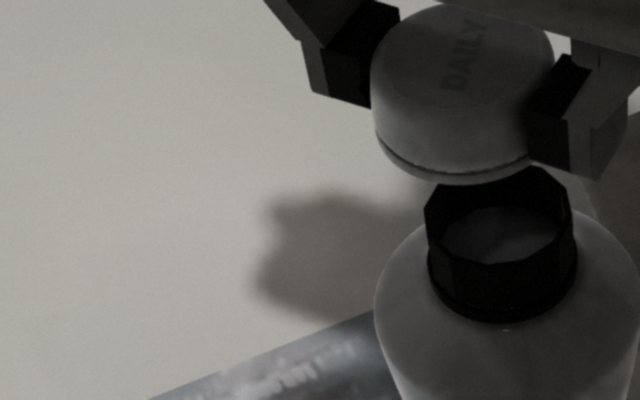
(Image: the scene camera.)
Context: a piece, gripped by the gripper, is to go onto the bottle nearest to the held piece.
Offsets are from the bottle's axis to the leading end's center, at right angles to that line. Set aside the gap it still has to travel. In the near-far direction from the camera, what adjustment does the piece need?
Move it farther from the camera.
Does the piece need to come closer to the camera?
No.
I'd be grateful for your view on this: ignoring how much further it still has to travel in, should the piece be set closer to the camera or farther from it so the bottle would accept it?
farther
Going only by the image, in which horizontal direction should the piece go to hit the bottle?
Rightward
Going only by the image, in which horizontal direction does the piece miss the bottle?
Leftward
